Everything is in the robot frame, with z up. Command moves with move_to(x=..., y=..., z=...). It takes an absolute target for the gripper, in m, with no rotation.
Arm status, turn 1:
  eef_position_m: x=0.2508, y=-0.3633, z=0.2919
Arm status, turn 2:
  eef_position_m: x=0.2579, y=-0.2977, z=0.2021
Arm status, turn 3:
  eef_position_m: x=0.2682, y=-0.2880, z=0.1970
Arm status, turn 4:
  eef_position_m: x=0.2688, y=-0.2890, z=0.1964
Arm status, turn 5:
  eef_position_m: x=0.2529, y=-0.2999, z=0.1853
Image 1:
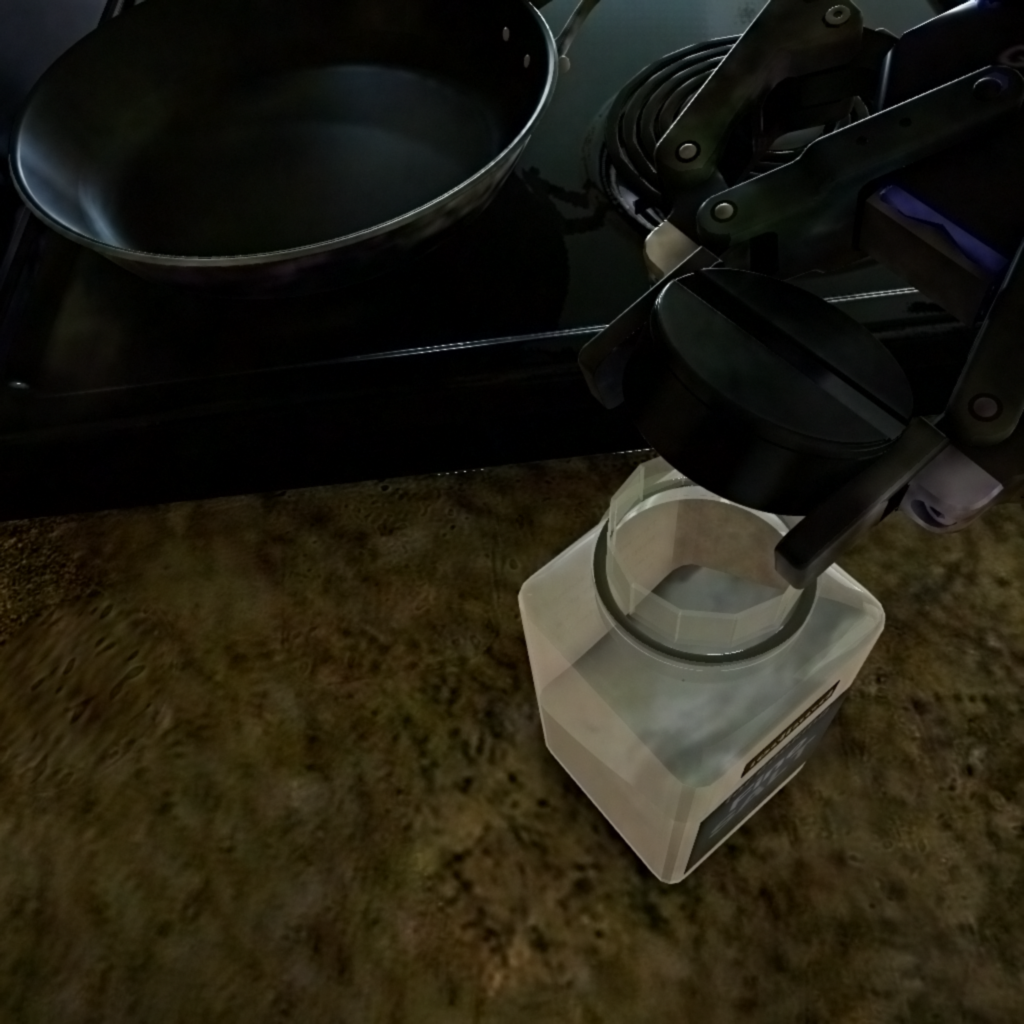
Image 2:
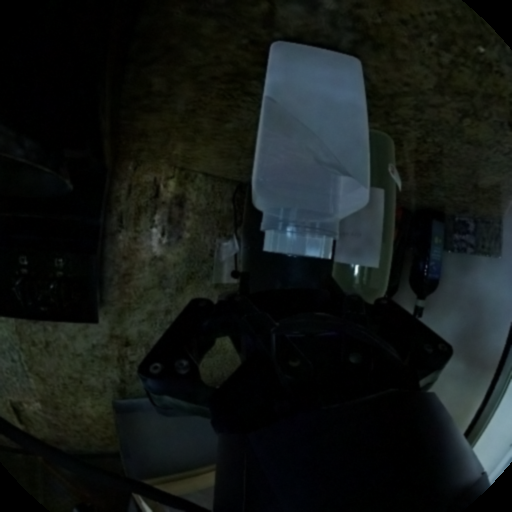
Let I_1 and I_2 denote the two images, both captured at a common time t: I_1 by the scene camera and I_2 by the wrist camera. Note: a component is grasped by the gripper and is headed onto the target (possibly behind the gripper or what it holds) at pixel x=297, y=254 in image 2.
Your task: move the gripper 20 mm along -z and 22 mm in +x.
move_to(x=0.2749, y=-0.2999, z=0.1653)
